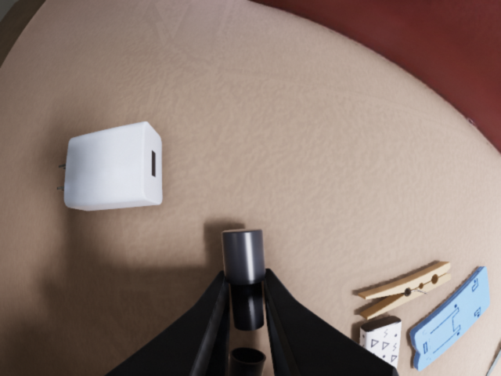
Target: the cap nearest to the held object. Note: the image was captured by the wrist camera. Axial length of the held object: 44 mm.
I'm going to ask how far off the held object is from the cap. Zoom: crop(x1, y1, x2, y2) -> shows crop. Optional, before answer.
crop(160, 196, 340, 376)
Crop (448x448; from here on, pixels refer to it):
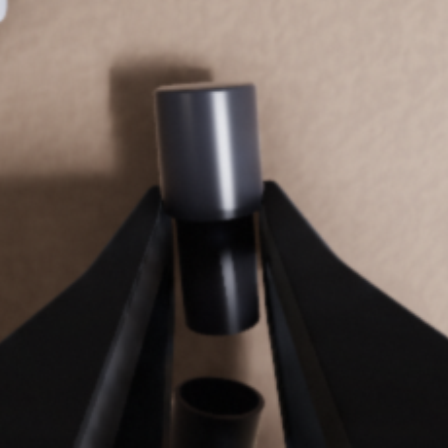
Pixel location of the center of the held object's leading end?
[222, 319]
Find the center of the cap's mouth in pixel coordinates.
[219, 395]
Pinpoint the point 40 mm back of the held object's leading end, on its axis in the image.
[206, 106]
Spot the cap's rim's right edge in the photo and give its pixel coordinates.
[259, 401]
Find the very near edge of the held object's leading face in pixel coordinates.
[219, 336]
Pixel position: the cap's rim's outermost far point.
[222, 378]
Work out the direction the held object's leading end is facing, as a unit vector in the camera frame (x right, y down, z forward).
[0.07, 0.99, -0.11]
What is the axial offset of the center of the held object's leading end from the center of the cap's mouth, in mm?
18.1 mm
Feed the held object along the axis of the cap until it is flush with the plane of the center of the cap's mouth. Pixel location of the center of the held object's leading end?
[208, 400]
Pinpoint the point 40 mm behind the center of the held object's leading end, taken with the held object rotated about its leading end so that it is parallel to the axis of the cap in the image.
[256, 107]
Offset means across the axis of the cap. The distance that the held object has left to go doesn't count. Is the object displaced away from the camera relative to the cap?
No
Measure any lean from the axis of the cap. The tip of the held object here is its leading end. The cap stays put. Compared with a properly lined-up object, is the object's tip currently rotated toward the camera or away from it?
The tip is rotated 5° away from the camera.
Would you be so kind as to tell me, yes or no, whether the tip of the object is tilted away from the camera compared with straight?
Yes
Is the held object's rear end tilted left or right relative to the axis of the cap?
Left
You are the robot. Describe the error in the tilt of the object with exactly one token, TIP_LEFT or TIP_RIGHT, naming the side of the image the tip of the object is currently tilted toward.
TIP_RIGHT
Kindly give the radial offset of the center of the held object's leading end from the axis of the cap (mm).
3.3 mm
